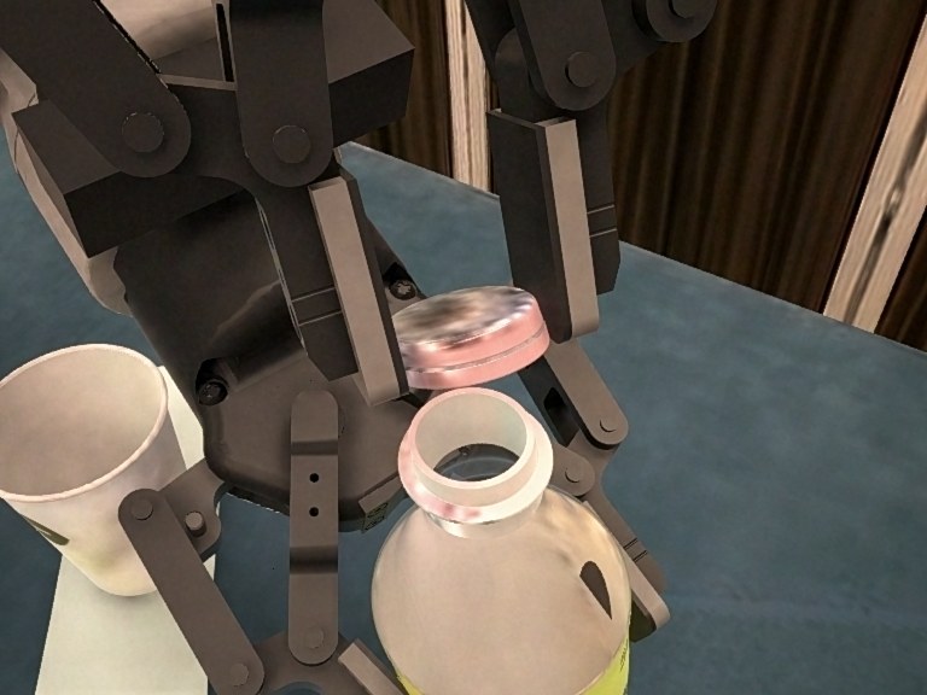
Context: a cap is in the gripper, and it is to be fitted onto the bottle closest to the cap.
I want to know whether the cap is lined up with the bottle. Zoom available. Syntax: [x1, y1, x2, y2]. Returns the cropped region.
[320, 280, 680, 640]
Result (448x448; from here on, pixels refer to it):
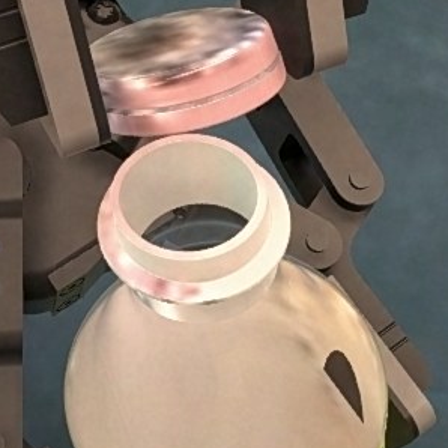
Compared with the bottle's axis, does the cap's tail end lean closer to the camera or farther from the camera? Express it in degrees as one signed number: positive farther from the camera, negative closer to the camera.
27
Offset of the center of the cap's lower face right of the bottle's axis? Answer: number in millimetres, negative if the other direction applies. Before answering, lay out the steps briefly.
Lower end at (187, 93), bottle at (188, 193)
Gap along the axis ≈ 23.6 mm
Pushed straight on, it lands at (193, 194)
Its miss has a component of 5.2 px right
Scale that way ≈ 6.4 px/mm
Offset = 5.2 / 6.4 = 0.8 mm
Final answer: 0.8
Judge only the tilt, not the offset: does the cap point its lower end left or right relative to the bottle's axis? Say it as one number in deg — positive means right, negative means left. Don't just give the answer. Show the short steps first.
Lower end at (187, 93)
10 mm back along its center line: (172, 27)
If it were straight, that would be at (183, 43)
The difference has a component of 10.6 px left
At about 7.35 px/mm, that's 10.6 / 7.35 = 1.4 mm
Its tail end leans asin(1.4 / 10) = 8° that way, so its lower end points right
Final answer: 8
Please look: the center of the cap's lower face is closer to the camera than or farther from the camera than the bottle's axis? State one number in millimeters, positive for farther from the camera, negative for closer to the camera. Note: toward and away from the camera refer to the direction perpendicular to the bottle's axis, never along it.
-0.4
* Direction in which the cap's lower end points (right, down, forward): [0.21, 0.92, 0.34]
